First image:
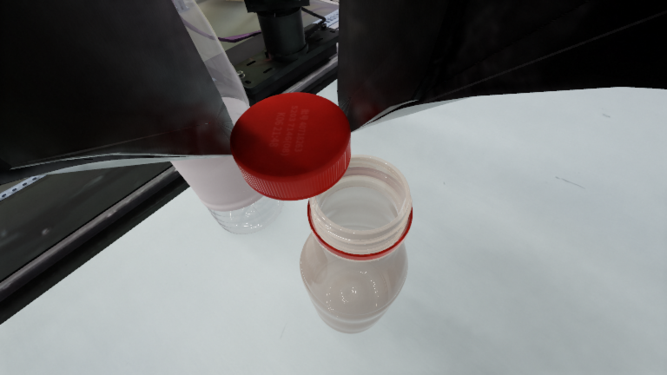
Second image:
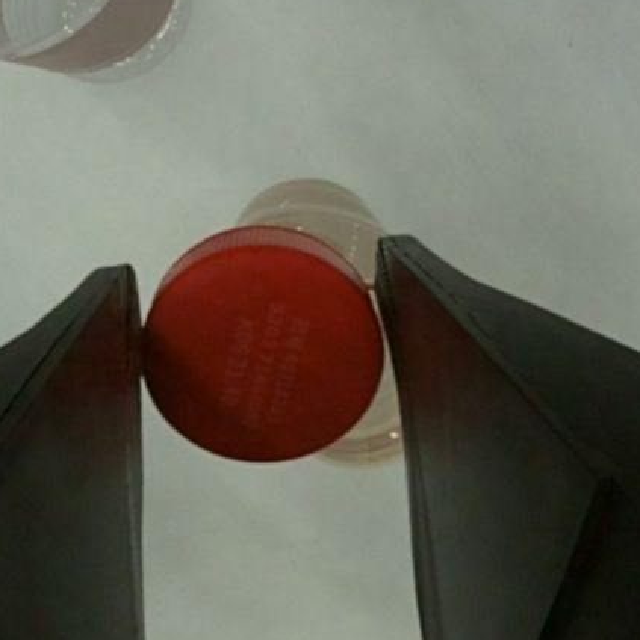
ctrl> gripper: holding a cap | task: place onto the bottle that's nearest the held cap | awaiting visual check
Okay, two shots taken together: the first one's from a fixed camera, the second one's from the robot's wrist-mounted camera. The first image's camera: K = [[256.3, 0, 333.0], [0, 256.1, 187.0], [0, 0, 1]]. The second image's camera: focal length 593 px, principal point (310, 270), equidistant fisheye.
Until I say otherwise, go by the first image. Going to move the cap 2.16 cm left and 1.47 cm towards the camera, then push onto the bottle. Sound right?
No. That move goes the wrong way. Tilt the cap's tail end 3 degrees away from the camera, pivoting on its leading end. Move the cap 2.16 cm right and 1.47 cm towards the camera. Then guide it straight on.
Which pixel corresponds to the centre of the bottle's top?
(360, 189)
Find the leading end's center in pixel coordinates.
(295, 153)
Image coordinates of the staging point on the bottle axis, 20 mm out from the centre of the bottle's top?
(363, 149)
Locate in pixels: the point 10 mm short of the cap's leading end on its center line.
(290, 133)
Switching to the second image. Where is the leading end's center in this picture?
(262, 336)
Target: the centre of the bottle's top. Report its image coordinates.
(368, 399)
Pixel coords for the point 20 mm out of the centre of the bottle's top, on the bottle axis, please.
(387, 453)
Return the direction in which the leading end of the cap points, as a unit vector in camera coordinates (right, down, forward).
[-0.07, -0.32, 0.95]
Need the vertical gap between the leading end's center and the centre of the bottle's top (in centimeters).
0.62 cm
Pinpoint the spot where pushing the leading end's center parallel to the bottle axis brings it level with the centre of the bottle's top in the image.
(262, 323)
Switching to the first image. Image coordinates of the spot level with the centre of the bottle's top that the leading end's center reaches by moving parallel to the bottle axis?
(298, 164)
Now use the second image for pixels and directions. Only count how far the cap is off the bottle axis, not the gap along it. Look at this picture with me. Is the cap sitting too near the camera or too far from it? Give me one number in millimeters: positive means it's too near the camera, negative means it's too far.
+20.0 mm
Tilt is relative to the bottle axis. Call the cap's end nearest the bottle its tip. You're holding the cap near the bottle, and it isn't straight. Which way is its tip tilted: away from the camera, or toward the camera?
toward
